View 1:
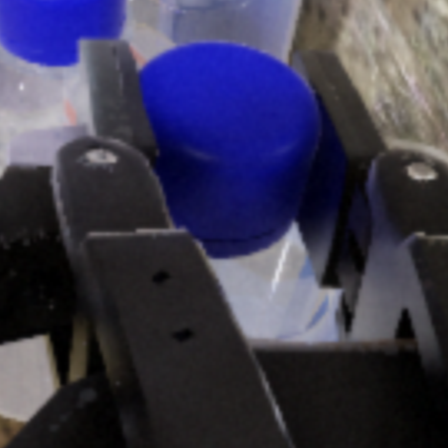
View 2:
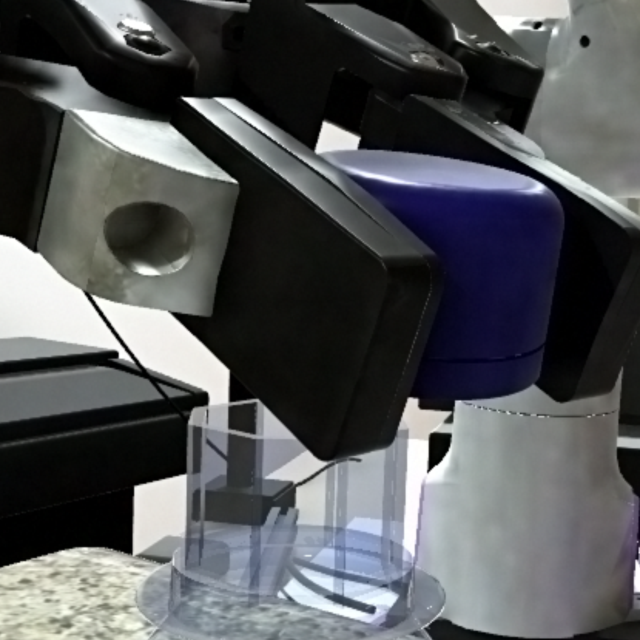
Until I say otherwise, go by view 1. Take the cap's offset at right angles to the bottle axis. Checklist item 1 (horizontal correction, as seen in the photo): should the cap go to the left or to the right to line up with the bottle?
Right

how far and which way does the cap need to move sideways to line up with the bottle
13 mm right

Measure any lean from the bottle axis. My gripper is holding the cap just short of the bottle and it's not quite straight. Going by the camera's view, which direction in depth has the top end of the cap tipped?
Away from the camera

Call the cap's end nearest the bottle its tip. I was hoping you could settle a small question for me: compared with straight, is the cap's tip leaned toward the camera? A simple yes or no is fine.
Yes

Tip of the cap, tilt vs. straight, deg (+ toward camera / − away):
10°
